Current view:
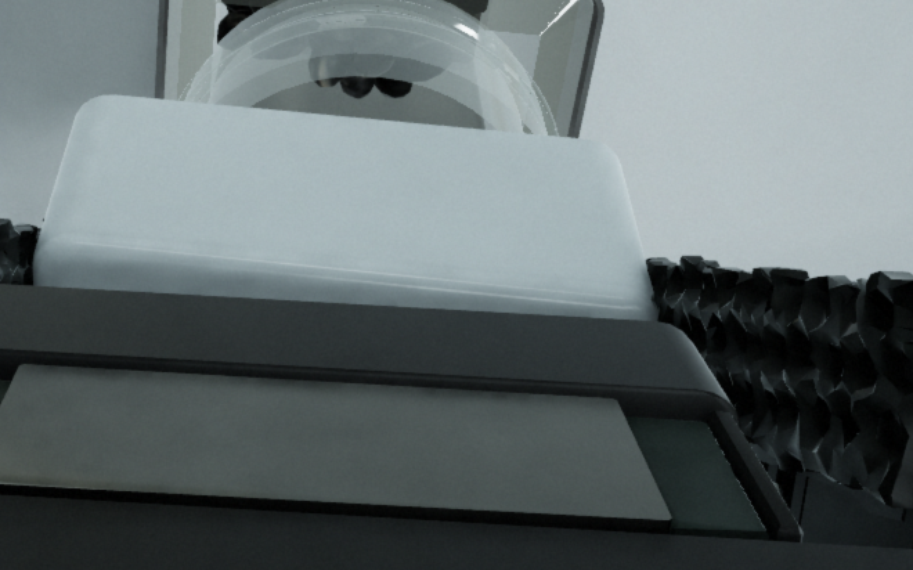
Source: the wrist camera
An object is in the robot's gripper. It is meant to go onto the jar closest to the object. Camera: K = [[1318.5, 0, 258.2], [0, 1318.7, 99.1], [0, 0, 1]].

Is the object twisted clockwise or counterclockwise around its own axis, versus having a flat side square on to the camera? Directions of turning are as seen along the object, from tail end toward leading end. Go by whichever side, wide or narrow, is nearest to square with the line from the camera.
Clockwise
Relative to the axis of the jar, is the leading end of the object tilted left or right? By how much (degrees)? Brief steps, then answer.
Leading end at [323, 315]
10 mm back along its center line: [321, 378]
If it were straight, that would be at [320, 367]
The difference has a component of 0.9 px right
At about 8.85 px/mm, that's 0.9 / 8.85 = 0.1 mm
Its tail end leans asin(0.1 / 10) = 1° that way, so its leading end points left
Answer: 1° left
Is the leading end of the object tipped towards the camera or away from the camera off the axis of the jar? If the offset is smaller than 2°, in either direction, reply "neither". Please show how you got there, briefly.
If it were straight, the object would be seen about 36° from end-on
It's seen about 44° from end-on
Its tail end leans 44 - 36 = 8° away from the camera, so its leading end points towards the camera
Answer: Towards
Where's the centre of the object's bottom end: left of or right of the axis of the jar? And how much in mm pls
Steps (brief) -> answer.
Leading end at [323, 315], jar at [358, 240]
Gap along the axis ≈ 12.1 mm
Pushed straight on, it lands at [326, 259]
Its miss has a component of 31.4 px left
Scale that way ≈ 7.88 px/mm
Offset = 31.4 / 7.88 = 4.0 mm
Answer: 4.0 mm left
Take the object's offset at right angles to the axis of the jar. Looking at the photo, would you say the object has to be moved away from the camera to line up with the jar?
No
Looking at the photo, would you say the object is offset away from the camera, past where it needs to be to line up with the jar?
Yes
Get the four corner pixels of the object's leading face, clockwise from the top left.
[74, 89], [629, 141], [525, 497], [79, 454]
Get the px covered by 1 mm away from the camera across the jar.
6.7
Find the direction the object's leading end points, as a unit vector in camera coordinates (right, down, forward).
[0.06, -0.58, 0.81]
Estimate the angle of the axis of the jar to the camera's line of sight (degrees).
32
